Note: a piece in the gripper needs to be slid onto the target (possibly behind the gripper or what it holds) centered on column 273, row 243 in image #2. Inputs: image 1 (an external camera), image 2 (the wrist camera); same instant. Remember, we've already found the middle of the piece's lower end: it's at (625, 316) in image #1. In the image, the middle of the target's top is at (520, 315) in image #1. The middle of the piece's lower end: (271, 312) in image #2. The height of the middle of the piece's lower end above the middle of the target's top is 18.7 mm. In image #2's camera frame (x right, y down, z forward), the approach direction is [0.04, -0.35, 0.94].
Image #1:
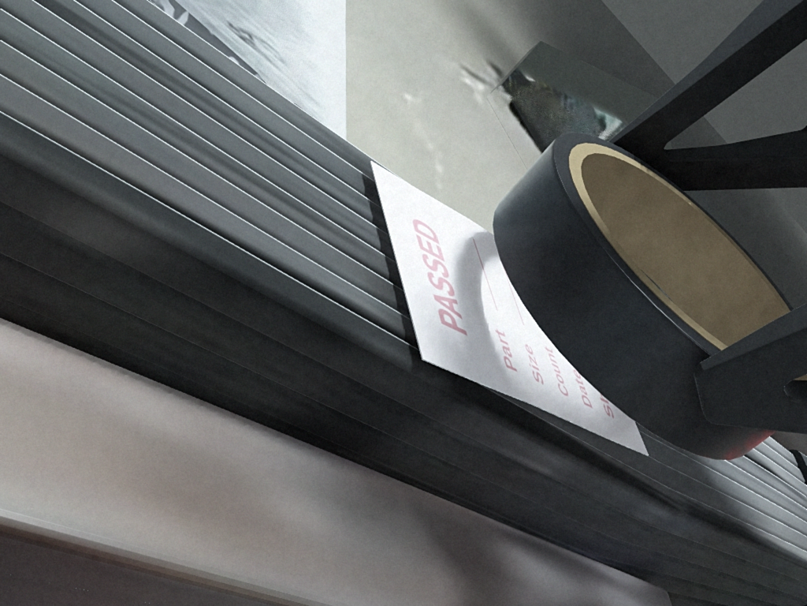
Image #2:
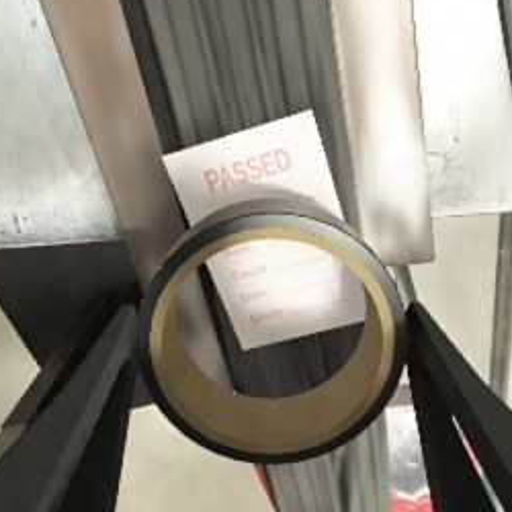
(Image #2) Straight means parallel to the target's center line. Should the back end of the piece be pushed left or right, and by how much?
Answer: Left, 2°

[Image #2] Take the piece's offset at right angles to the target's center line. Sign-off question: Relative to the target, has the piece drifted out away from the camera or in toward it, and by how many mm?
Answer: Out away from the camera, 17.7 mm

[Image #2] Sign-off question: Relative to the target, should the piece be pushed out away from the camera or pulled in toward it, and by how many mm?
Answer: In toward the camera, 17.7 mm

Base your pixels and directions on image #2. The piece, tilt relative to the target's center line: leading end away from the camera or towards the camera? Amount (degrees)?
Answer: away, 11°

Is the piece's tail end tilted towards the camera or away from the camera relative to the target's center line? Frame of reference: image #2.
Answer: towards
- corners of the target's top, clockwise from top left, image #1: (372, 156), (583, 287), (650, 455), (423, 358)
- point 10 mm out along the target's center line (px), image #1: (552, 294)
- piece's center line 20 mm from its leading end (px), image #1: (685, 262)
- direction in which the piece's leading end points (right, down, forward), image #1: [-0.57, 0.65, 0.51]
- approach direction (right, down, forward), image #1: [-0.71, 0.52, 0.47]
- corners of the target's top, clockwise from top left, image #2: (160, 156), (312, 109), (373, 320), (242, 351)
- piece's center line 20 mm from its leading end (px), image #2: (272, 341)
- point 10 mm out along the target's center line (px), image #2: (273, 256)
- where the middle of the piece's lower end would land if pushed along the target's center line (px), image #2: (272, 283)
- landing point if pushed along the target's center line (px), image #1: (565, 354)
